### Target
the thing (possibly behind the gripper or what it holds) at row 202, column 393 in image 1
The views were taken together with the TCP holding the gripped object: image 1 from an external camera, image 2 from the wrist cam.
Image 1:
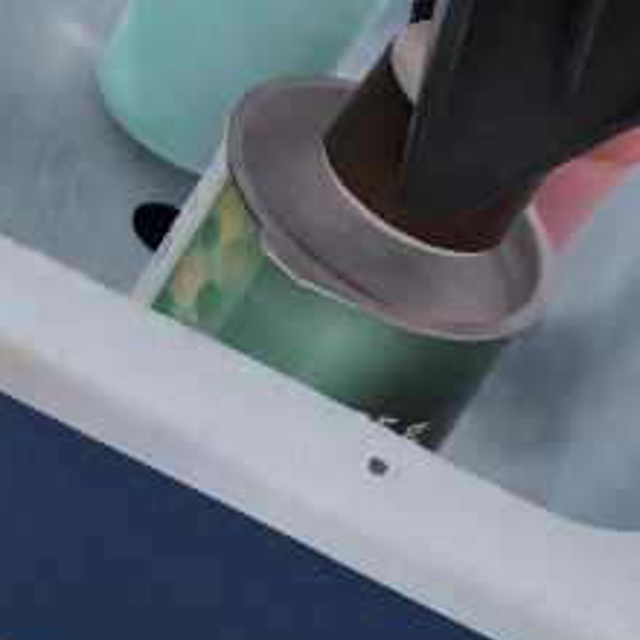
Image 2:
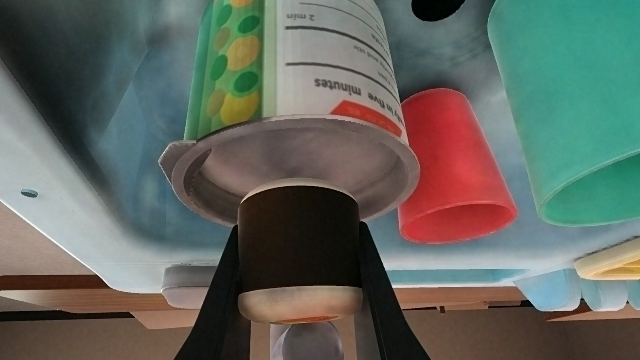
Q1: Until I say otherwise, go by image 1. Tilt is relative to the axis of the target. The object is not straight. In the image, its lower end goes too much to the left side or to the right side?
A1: left

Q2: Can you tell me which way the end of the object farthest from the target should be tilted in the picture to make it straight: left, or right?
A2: Left

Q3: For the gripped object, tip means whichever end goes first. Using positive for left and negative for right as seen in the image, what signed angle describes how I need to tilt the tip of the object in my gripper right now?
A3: -3°

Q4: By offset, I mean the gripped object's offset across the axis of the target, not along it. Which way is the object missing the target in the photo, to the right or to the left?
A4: It's missing it to the right.
